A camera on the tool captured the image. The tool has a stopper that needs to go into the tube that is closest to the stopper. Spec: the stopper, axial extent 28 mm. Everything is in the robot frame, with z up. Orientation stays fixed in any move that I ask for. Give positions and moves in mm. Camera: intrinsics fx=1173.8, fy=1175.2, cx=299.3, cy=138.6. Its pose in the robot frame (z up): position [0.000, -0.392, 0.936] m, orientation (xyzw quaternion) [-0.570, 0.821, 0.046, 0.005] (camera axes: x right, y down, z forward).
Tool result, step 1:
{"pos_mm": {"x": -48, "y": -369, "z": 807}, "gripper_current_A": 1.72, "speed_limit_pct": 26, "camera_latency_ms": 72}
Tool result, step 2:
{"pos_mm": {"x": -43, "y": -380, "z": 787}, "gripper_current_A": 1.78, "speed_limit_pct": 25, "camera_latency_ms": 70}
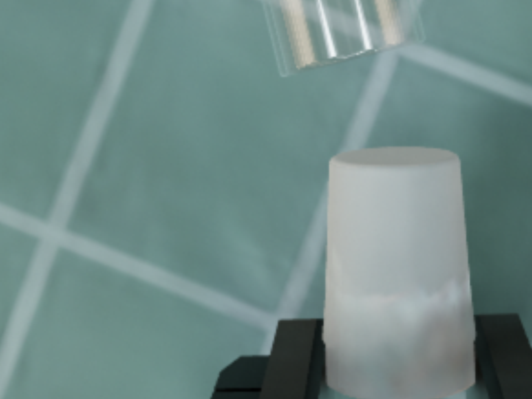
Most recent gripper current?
1.78 A
